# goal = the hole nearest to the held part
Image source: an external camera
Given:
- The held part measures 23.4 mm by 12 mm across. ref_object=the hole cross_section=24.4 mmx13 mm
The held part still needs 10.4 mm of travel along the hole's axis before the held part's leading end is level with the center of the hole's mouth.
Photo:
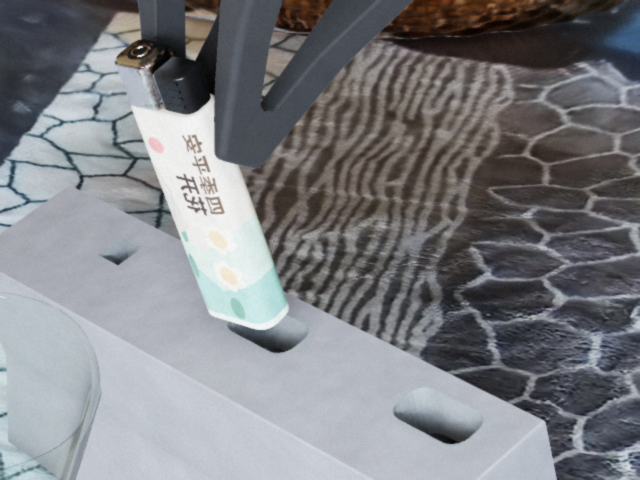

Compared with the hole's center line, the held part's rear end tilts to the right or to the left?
Left
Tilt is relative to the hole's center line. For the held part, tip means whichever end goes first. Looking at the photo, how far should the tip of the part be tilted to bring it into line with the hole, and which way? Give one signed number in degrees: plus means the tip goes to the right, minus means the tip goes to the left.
-3°
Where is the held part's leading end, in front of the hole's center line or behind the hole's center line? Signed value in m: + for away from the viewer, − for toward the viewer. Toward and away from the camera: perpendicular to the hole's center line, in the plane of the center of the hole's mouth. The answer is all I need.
-0.0044
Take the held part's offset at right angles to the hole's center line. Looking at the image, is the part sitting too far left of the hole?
Yes
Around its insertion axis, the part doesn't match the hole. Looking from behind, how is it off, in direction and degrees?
Counter-clockwise by 7°
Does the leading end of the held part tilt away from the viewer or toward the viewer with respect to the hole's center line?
Toward
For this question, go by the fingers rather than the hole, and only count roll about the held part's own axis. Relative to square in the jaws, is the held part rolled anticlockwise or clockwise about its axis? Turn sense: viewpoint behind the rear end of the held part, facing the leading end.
Anticlockwise
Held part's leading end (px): (249, 311)
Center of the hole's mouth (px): (267, 327)
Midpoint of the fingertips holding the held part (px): (203, 150)
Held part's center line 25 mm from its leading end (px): (221, 236)
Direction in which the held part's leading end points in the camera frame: [0.26, 0.78, 0.56]
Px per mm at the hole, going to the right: 3.8
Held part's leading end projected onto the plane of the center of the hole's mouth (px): (258, 341)
